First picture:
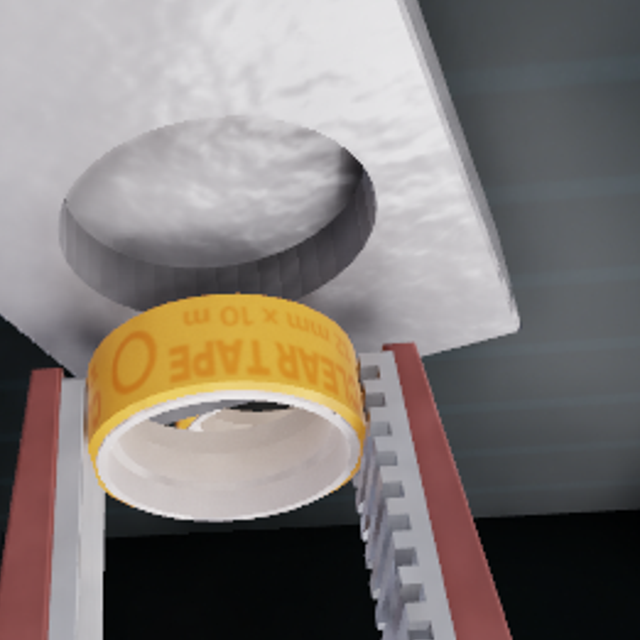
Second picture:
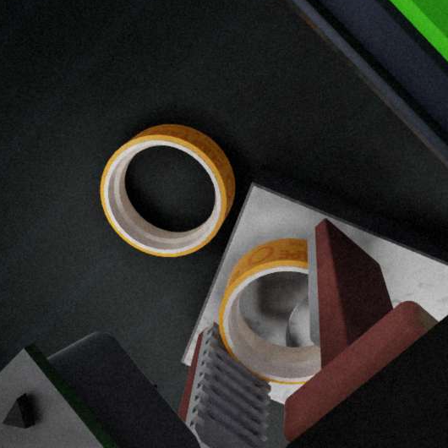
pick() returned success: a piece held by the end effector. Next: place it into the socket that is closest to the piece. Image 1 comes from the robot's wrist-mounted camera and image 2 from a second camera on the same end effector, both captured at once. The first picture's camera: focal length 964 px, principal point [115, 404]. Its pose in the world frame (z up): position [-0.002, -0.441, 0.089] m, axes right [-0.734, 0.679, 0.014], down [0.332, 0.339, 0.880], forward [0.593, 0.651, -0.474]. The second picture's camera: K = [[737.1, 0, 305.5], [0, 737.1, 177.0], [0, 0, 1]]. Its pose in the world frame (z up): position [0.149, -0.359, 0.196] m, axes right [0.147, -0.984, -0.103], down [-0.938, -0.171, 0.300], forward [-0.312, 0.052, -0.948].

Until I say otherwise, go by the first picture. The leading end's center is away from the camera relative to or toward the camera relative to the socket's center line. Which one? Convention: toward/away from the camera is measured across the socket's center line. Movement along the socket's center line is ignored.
away
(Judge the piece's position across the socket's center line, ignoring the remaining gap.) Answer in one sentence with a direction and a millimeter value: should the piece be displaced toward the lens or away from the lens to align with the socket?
It should be displaced 21.3 mm toward the lens.
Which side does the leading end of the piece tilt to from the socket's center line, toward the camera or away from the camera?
away
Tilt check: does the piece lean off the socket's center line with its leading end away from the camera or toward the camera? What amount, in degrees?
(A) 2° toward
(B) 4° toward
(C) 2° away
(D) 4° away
D
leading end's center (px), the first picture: [219, 372]
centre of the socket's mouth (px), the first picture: [215, 232]
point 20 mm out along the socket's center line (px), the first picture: [227, 385]
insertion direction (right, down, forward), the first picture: [-0.01, -0.88, 0.47]
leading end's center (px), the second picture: [293, 297]
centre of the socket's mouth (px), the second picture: [351, 341]
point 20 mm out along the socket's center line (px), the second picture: [347, 383]
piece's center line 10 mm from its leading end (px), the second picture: [290, 318]
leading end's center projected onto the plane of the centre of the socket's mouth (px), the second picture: [295, 287]
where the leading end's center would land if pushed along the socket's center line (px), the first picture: [216, 333]
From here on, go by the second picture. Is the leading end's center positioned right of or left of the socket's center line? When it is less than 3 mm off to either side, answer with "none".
left
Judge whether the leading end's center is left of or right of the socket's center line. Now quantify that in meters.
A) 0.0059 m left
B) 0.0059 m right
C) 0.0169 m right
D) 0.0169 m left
D
